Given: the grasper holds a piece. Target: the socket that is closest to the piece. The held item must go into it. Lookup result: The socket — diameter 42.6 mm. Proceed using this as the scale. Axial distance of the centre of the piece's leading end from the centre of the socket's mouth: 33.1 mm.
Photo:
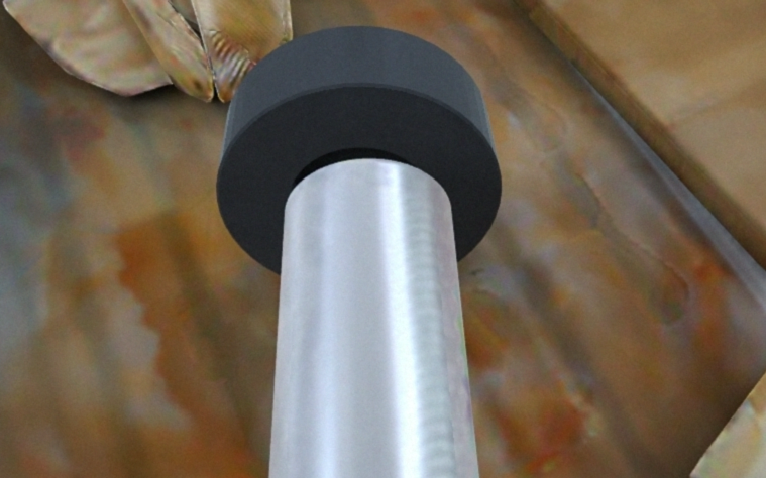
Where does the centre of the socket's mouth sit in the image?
[359, 202]
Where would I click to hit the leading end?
[368, 212]
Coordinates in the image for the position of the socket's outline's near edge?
[358, 147]
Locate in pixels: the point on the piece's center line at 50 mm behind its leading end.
[372, 397]
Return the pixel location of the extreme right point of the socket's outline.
[430, 200]
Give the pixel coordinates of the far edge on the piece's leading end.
[369, 259]
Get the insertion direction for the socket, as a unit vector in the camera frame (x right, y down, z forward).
[-0.03, -0.72, 0.69]
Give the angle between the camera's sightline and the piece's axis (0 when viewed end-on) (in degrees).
51.5°
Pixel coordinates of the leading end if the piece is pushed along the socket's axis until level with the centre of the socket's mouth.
[365, 129]
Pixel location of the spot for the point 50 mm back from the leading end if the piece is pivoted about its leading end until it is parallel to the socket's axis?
[373, 382]
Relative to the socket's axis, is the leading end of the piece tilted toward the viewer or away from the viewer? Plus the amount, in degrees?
Toward, 7.5°
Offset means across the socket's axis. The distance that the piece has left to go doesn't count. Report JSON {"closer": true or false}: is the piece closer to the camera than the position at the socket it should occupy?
{"closer": true}
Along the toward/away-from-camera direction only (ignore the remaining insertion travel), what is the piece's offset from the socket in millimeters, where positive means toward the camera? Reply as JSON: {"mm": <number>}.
{"mm": 27.8}
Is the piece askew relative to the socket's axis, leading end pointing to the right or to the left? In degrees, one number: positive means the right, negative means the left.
0.3
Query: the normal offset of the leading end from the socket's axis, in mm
27.9 mm
